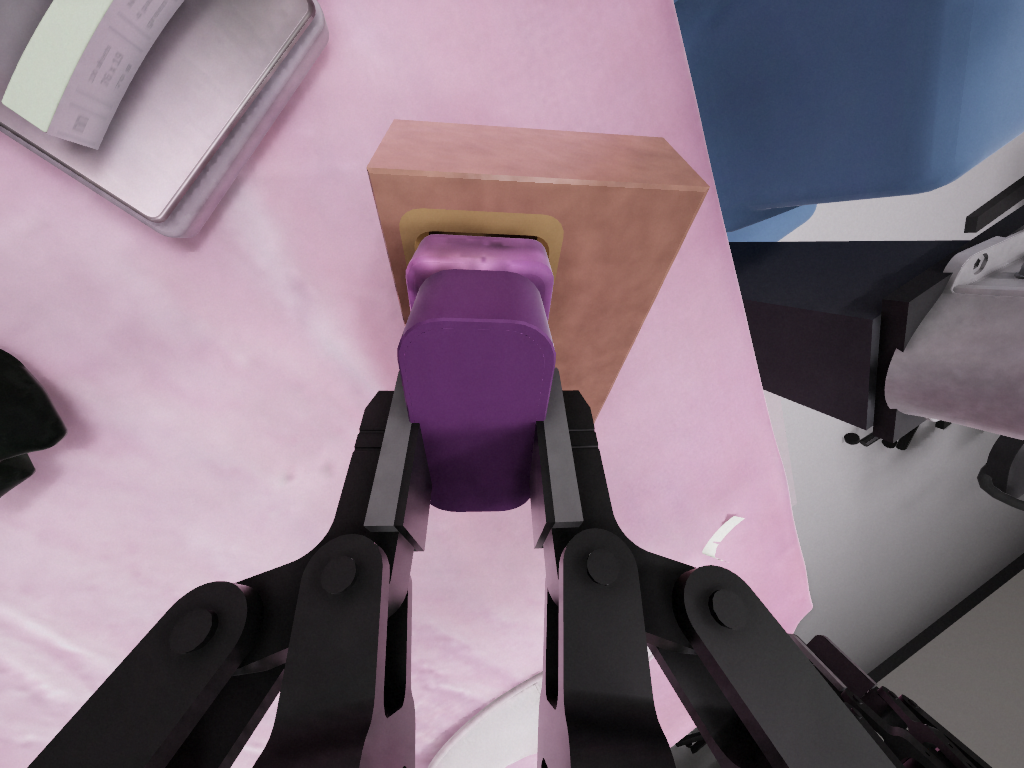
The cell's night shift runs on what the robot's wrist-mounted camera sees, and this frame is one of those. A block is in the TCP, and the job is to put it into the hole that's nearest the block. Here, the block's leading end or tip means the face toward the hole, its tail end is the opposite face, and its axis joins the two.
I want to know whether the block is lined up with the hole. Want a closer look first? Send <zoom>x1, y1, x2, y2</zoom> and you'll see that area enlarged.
<zoom>300, 120, 730, 550</zoom>
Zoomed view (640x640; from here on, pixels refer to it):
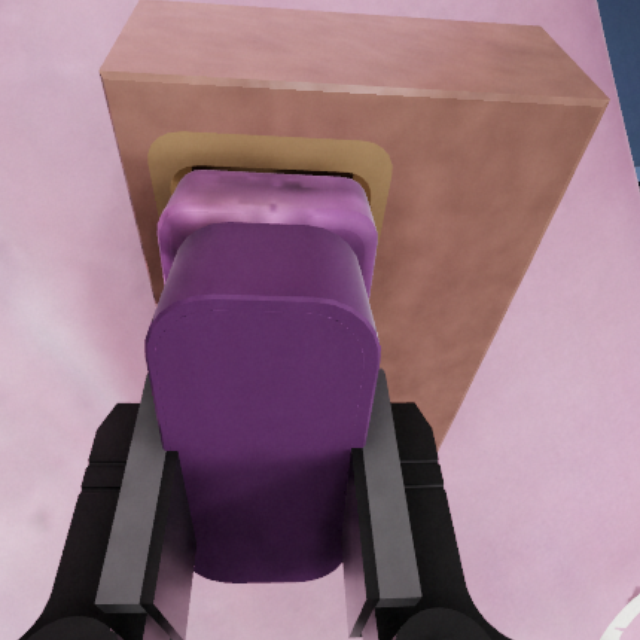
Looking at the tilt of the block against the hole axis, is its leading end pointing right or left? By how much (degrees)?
0°
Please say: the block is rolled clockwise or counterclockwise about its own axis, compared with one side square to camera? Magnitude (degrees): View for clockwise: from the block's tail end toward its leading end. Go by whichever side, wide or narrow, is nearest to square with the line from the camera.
1° counterclockwise
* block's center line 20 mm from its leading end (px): (270,390)
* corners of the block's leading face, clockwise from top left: (176,165), (368,175), (335,436), (206,435)
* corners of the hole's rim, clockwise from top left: (166,164), (375,173), (337,402), (206,401)
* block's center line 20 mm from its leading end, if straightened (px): (271,406)
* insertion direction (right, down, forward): [-0.04, -0.79, 0.62]
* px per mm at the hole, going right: 4.5
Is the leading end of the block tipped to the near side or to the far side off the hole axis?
far side
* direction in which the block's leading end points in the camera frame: [-0.05, -0.64, 0.76]
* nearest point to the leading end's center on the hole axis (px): (271,340)
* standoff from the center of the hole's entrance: 9 mm
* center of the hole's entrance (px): (272,312)
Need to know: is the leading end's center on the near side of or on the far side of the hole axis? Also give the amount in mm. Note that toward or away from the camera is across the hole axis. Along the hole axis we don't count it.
3 mm to the near side
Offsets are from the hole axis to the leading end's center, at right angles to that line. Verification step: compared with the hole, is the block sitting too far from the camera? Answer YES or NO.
NO
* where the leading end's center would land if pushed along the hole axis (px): (272,300)
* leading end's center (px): (272,329)
